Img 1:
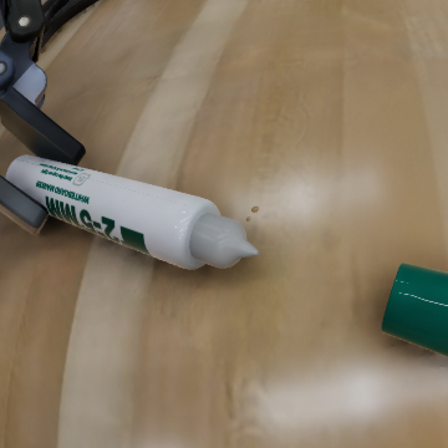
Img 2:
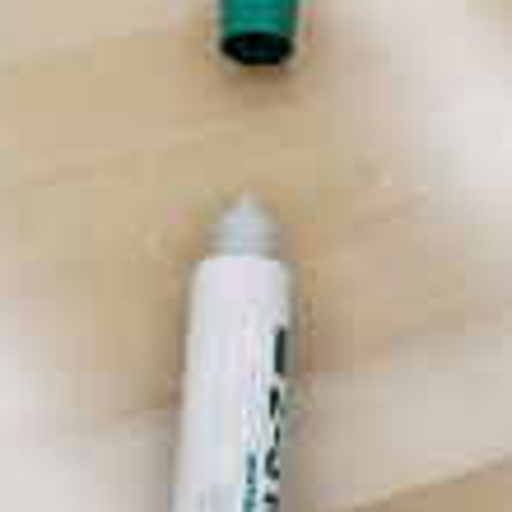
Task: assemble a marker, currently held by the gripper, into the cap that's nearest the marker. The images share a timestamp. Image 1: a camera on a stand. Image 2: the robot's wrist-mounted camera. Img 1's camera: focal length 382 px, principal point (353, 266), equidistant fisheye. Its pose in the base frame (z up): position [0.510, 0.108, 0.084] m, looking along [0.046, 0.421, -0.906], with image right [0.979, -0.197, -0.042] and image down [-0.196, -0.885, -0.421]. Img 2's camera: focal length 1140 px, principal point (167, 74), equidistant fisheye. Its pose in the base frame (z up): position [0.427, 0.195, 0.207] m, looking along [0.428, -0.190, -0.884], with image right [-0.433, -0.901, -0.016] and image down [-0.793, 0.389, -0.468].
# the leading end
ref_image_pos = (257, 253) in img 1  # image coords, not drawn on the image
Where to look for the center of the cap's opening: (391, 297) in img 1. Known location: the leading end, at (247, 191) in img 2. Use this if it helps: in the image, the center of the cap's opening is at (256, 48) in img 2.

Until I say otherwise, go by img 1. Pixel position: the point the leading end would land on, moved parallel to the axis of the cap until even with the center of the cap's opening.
(392, 294)
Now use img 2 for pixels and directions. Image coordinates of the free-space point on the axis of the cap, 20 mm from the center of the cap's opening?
(251, 140)
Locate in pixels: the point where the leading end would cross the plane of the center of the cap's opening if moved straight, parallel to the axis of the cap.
(255, 46)
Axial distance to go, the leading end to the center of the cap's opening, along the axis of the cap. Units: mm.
31.0 mm
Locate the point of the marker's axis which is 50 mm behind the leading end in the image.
(230, 459)
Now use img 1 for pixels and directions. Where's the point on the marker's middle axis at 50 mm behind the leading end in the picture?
(110, 206)
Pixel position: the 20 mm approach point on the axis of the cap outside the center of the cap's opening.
(302, 270)
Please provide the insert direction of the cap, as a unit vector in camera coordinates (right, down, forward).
[0.94, 0.28, -0.17]
